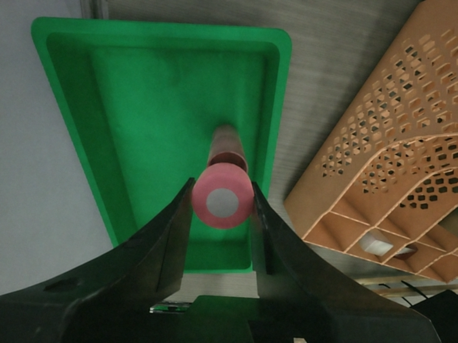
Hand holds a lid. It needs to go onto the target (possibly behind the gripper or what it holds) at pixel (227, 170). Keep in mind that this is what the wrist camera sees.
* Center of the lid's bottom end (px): (224, 189)
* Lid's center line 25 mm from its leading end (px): (222, 203)
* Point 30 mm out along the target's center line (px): (228, 186)
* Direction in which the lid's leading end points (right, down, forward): [0.02, -0.28, 0.96]
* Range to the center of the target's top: 17.5 cm
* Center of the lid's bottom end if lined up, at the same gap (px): (228, 190)
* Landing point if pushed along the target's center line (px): (224, 169)

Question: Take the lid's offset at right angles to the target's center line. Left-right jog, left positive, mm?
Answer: -3.1 mm

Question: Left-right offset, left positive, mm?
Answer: 3.1 mm

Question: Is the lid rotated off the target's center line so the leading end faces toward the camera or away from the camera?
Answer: Away

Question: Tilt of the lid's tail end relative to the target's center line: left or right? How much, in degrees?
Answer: Left, 2.9°
